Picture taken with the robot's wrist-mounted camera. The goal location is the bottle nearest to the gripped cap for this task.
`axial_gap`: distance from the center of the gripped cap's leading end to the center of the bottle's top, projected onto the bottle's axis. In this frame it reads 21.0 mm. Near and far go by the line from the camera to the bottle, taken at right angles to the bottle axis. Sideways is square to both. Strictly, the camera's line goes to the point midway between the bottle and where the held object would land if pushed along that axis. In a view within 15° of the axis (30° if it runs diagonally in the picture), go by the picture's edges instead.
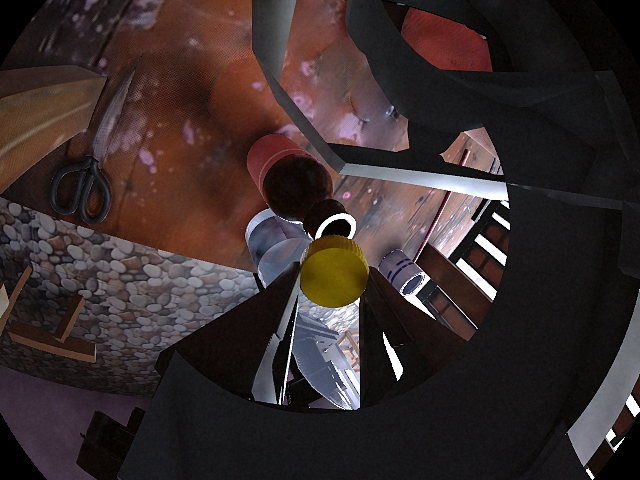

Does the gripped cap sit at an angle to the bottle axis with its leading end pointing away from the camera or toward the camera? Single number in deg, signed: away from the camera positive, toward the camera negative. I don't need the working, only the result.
31

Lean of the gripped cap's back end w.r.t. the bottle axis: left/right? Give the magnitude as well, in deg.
Left, 11°

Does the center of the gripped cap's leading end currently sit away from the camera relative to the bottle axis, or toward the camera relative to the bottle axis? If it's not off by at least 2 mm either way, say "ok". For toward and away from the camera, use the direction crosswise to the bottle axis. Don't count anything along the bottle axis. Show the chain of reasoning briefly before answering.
Leading end at (332, 265), bottle at (336, 233)
Gap along the axis ≈ 21.0 mm
Pushed straight on, it lands at (314, 239)
Its miss has a component of 8.3 px toward the camera
Scale that way ≈ 1.29 px/mm
Offset = 8.3 / 1.29 = 6.4 mm
Final answer: Toward
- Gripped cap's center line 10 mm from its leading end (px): (333, 275)
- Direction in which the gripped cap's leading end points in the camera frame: [0.02, -0.34, 0.94]
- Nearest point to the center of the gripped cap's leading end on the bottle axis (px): (356, 257)
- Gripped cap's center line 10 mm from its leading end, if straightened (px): (343, 280)
